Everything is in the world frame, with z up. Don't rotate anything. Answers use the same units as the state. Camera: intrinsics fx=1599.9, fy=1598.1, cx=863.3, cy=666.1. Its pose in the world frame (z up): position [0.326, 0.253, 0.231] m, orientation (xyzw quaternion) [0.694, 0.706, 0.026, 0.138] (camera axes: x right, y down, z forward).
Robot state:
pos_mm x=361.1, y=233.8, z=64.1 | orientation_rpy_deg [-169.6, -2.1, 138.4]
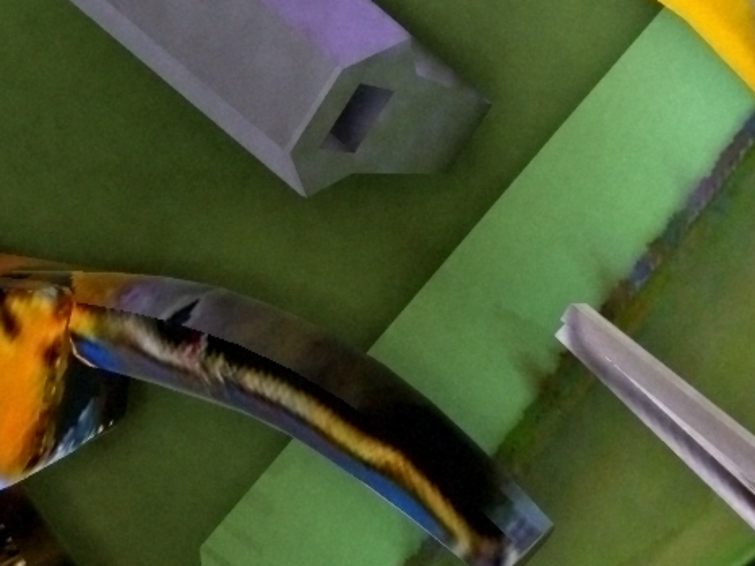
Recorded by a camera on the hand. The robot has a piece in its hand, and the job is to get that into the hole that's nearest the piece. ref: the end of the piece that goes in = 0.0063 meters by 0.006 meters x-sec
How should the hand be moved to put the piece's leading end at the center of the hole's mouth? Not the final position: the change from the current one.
x=-21.4, y=-27.0, z=-9.7

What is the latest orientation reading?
[-169.6, -2.1, 138.4]

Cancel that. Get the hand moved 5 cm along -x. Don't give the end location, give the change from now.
x=-50.0, y=0.0, z=0.0
